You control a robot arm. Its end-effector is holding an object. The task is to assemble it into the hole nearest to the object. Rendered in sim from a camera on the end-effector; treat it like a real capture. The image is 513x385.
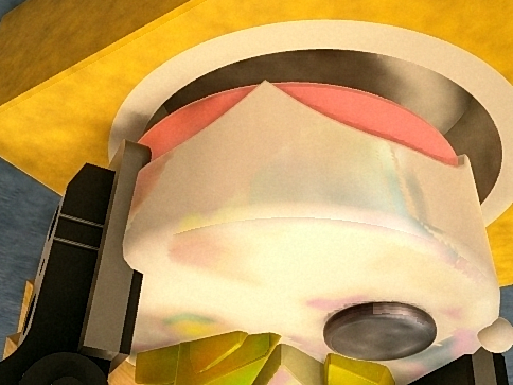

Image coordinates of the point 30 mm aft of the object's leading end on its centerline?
(290, 338)
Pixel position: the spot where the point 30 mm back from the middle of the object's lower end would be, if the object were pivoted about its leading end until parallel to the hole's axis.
(286, 341)
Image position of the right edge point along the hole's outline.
(496, 180)
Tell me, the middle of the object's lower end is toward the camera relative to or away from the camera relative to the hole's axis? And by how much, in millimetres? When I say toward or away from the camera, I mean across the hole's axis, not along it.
away, 2 mm
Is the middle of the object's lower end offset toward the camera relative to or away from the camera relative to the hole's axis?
away
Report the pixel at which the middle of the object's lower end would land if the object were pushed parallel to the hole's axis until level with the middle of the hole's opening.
(289, 184)
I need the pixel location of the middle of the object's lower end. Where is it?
(288, 199)
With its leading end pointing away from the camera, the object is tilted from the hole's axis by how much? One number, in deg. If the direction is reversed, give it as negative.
3
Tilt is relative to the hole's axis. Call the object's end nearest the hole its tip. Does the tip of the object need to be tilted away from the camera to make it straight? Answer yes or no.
no
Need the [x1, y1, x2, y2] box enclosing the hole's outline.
[138, 48, 502, 263]
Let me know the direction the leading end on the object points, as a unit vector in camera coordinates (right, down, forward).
[0.03, -0.79, 0.61]
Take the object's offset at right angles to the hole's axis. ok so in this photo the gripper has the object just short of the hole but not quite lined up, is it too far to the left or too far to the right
too far to the left
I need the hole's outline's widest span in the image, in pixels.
364 px
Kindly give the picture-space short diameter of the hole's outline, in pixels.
214 px
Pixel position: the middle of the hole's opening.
(314, 179)
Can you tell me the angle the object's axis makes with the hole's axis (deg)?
3 deg
